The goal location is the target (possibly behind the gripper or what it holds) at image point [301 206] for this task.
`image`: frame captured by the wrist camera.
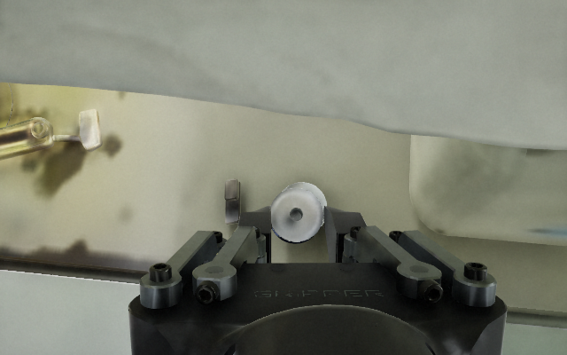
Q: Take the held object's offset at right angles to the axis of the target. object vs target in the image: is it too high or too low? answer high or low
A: low

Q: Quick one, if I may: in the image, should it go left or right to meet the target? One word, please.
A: right

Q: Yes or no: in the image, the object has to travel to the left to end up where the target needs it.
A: No

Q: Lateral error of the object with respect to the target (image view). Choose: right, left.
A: Left

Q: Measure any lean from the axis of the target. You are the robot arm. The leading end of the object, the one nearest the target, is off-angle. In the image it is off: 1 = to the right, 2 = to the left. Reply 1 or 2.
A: 2

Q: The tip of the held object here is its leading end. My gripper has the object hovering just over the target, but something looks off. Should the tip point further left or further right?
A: Further right.
